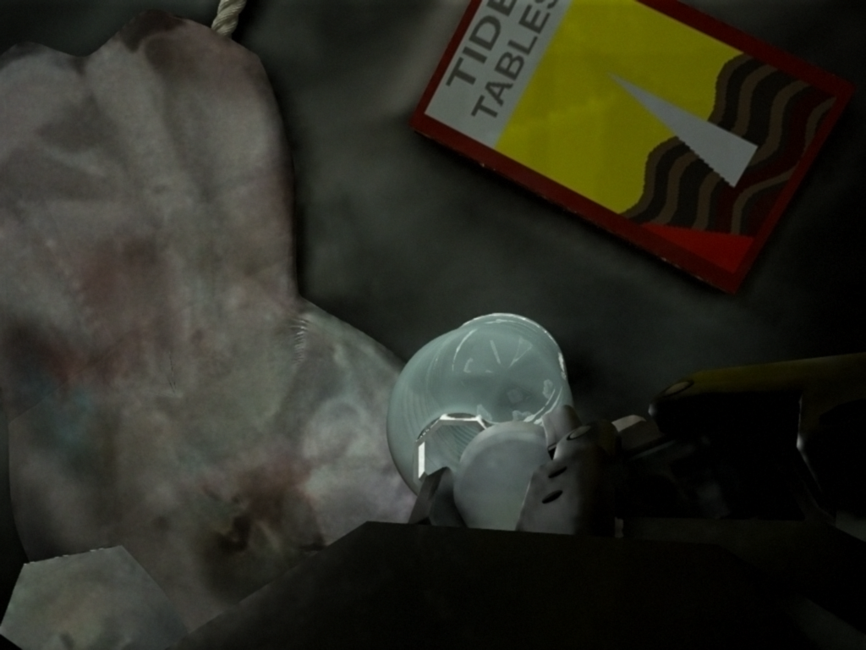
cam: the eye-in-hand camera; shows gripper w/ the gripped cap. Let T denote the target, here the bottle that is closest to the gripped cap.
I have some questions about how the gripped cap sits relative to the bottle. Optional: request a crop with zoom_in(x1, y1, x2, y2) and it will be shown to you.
zoom_in(370, 290, 690, 610)
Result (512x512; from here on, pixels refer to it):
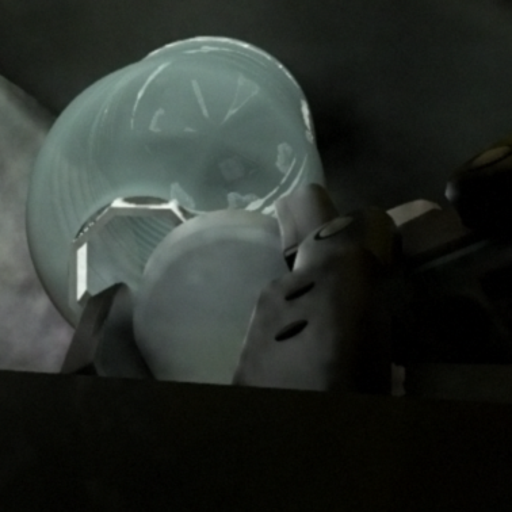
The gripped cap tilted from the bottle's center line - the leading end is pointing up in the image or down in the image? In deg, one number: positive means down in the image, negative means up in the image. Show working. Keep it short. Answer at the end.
Leading end at (235, 303)
10 mm back along its center line: (235, 324)
If it were straight, that would be at (233, 321)
The difference has a component of 3.0 px down in the image
At about 6.85 px/mm, that's 3.0 / 6.85 = 0.4 mm
Its back end leans asin(0.4 / 10) = 2° that way, so its leading end points up in the image
Answer: -2
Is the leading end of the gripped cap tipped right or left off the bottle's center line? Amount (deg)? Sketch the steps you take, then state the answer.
Leading end at (235, 303)
10 mm back along its center line: (235, 324)
If it were straight, that would be at (233, 321)
The difference has a component of 2.1 px right
At about 6.99 px/mm, that's 2.1 / 6.99 = 0.3 mm
Its back end leans asin(0.3 / 10) = 2° that way, so its leading end points left
Answer: Left, 2°
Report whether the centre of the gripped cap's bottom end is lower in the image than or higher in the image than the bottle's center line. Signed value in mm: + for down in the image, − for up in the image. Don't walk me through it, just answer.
2.1
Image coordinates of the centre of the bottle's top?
(140, 279)
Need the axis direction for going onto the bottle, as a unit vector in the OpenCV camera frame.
[0.15, -0.05, 0.99]
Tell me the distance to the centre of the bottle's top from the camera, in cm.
18.5 cm
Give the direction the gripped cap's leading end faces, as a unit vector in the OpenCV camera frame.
[0.12, -0.09, 0.99]
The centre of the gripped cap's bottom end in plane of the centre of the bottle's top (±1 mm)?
No
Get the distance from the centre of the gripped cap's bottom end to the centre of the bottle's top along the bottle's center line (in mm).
4.0 mm
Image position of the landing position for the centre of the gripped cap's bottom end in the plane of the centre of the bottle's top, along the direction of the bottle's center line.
(236, 296)
